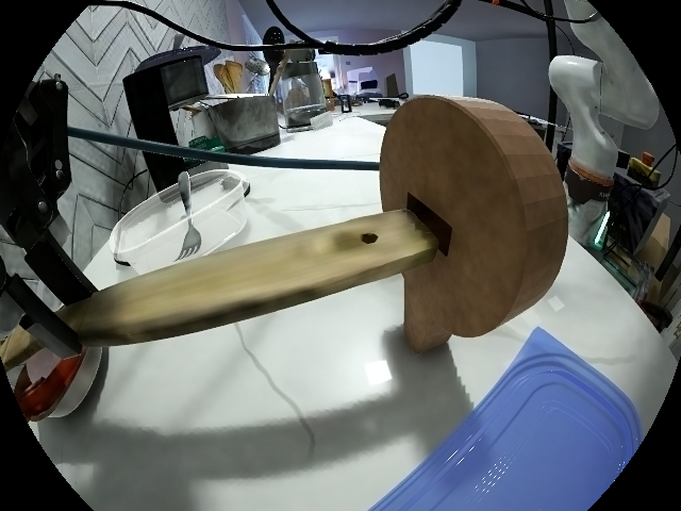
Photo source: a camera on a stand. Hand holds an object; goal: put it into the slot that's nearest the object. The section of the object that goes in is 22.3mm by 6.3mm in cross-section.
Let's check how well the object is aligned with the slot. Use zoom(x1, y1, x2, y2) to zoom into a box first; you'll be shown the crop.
zoom(170, 60, 520, 410)
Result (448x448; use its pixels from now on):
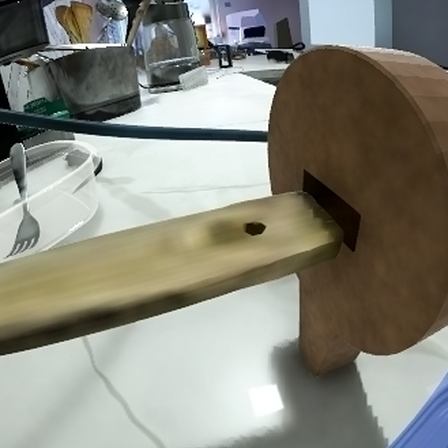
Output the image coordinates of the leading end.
(325, 220)
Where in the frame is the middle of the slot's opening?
(327, 207)
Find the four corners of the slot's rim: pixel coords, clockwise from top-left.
(303, 168), (361, 214), (354, 253), (302, 201)
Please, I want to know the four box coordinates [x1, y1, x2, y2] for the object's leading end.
[306, 189, 348, 255]
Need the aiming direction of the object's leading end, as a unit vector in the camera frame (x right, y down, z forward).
[0.96, -0.23, 0.13]
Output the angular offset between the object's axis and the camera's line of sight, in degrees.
62°
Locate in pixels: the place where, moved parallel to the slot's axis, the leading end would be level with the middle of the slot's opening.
(332, 218)
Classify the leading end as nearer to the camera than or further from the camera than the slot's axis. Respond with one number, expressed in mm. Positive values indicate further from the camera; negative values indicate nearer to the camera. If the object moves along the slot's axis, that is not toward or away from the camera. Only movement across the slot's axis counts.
-1.0
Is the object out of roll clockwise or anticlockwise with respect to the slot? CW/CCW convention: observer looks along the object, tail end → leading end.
Clockwise
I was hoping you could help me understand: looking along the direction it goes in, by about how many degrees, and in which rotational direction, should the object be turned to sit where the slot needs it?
5° counterclockwise
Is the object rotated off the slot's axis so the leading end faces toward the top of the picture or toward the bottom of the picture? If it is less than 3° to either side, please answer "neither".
neither
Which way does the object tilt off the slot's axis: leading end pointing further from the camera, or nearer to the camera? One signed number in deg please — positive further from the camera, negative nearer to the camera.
-1
